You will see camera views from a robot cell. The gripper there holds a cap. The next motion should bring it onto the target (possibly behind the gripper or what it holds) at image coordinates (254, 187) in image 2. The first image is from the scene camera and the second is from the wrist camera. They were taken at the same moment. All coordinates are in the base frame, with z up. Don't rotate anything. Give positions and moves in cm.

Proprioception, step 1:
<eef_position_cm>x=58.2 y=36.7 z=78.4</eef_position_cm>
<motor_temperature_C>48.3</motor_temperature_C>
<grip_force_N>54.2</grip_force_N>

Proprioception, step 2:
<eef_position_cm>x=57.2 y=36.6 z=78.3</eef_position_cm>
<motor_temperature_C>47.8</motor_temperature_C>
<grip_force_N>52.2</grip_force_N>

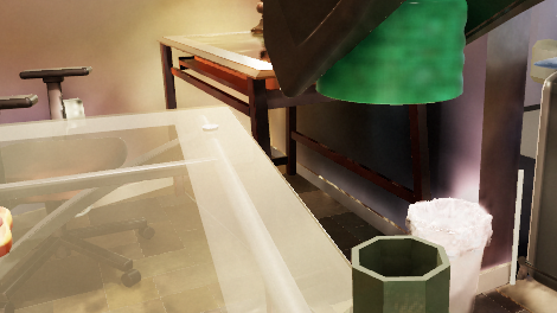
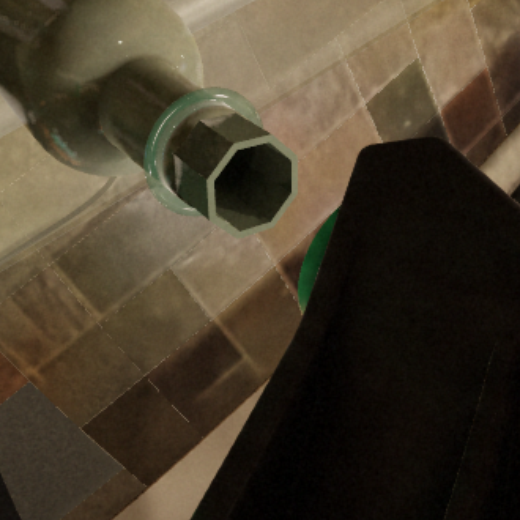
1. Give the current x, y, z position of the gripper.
x=57.2 y=36.6 z=78.3
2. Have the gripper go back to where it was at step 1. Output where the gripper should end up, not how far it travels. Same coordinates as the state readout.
x=58.2 y=36.7 z=78.4
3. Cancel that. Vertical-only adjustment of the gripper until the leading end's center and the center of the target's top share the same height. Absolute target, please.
x=57.2 y=36.6 z=74.9
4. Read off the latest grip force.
52.2 N
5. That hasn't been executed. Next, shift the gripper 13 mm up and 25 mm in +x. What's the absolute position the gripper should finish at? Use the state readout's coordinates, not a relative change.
x=59.7 y=36.6 z=79.6
